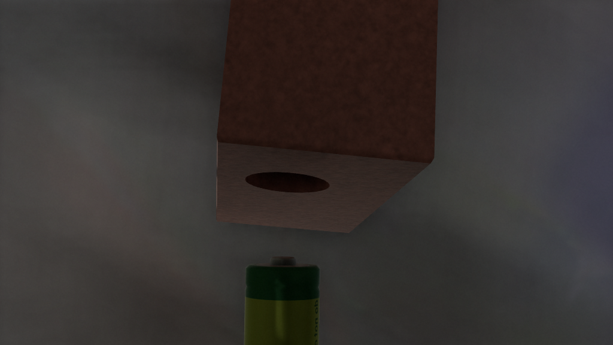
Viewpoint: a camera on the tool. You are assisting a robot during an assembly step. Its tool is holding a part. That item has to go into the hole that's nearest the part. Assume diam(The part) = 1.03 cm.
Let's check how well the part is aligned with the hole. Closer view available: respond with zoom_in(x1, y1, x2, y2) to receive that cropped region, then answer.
zoom_in(130, 65, 410, 345)
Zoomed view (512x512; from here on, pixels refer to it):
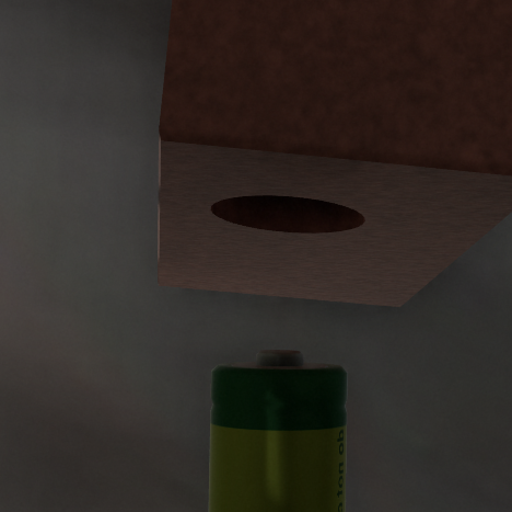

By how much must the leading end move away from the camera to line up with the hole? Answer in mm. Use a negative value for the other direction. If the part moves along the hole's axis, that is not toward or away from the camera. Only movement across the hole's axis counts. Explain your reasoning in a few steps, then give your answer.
Leading end at (279, 350), hole at (287, 215)
Gap along the axis ≈ 9.4 mm
Pushed straight in, it lands at (289, 229)
Its miss has a component of 14.3 px away from the camera
Scale that way ≈ 2.98 px/mm
Offset = 14.3 / 2.98 = 4.8 mm
So: -4.8

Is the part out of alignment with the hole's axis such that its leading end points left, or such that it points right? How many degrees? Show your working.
Leading end at (279, 350)
10 mm back along its center line: (277, 485)
If it were straight, that would be at (269, 486)
The difference has a component of 7.9 px right
At about 13.44 px/mm, that's 7.9 / 13.44 = 0.6 mm
Its rear end leans asin(0.6 / 10) = 3° that way, so its leading end points left
So: Left, 3°

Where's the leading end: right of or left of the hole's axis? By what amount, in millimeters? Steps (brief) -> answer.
Leading end at (279, 350), hole at (287, 215)
Gap along the axis ≈ 9.4 mm
Pushed straight in, it lands at (289, 229)
Its miss has a component of 2.4 px right
Scale that way ≈ 13.23 px/mm
Offset = 2.4 / 13.23 = 0.2 mm
So: Right, 0.2 mm

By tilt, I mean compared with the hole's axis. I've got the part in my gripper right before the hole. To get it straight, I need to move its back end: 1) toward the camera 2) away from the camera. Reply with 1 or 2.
1

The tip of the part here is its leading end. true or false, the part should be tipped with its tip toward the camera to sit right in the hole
false

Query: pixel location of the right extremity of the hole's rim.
(365, 221)

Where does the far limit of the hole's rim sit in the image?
(286, 232)

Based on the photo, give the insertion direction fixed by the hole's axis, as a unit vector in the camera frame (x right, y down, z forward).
[0.07, -0.97, 0.25]

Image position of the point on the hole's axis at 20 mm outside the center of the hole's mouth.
(266, 493)

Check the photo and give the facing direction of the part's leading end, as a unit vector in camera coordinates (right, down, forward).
[0.02, -1.00, 0.06]
